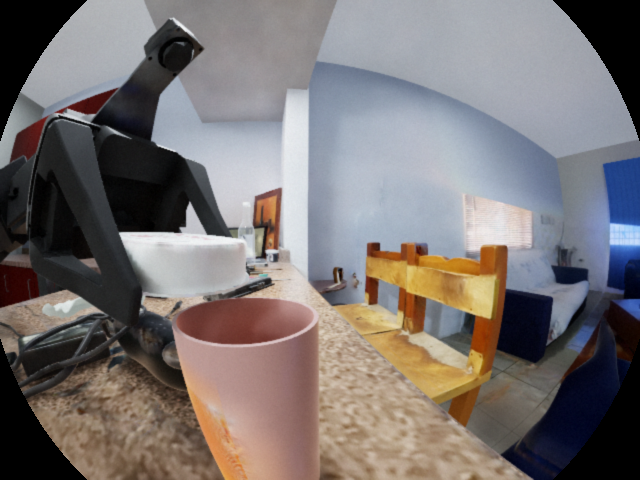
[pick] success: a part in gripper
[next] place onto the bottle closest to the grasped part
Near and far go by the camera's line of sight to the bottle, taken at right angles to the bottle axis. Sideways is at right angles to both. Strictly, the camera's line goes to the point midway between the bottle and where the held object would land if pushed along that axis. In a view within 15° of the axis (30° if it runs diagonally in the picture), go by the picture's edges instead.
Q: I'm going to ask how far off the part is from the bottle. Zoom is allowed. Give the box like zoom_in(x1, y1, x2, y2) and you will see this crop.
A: zoom_in(40, 150, 370, 480)
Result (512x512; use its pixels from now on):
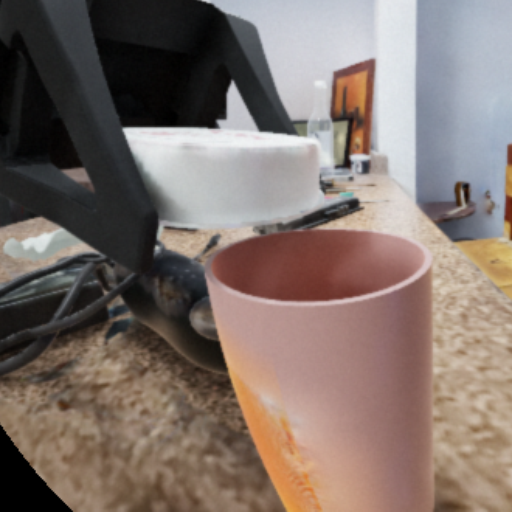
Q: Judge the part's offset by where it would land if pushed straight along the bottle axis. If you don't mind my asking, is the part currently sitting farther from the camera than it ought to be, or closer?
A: farther
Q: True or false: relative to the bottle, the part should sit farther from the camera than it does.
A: False
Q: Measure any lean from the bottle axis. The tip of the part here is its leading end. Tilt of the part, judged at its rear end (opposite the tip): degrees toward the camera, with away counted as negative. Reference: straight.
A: 4°
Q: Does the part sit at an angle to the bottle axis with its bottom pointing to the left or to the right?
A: left
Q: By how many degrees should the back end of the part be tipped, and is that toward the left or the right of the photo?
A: 4°, toward the left.
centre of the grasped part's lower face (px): (212, 192)
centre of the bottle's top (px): (317, 255)
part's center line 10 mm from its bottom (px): (212, 153)
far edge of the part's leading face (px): (222, 173)
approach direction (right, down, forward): [0.01, 1.00, 0.00]
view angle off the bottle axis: 72°
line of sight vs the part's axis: 77°
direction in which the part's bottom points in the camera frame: [-0.08, 1.00, 0.04]
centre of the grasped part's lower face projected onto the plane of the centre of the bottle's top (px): (217, 239)
